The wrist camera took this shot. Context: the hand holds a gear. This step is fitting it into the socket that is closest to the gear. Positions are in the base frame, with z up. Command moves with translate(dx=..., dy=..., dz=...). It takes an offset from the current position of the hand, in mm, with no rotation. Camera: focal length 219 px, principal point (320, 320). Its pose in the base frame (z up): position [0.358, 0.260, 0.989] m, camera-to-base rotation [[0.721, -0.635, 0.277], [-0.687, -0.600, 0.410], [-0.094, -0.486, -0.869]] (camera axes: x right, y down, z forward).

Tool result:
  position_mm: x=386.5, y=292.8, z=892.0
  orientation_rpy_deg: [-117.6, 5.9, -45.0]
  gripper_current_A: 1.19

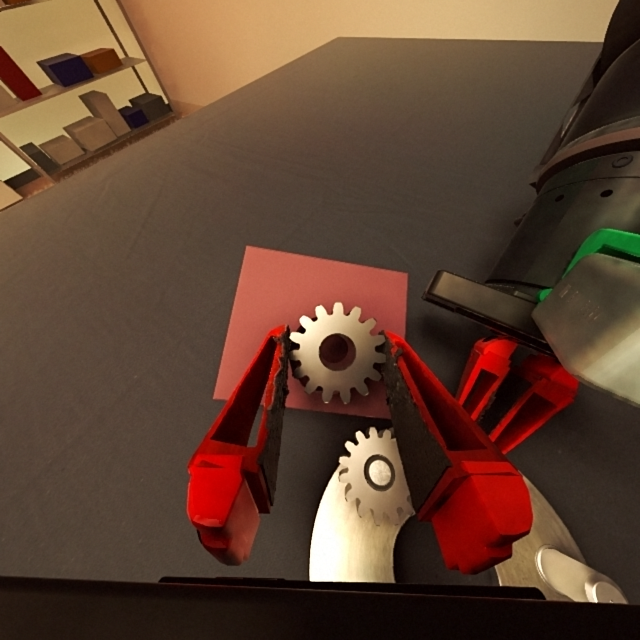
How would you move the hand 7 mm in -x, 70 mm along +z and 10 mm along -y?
translate(dx=-7.0, dy=-10.0, dz=70.0)
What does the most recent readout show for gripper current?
1.19 A
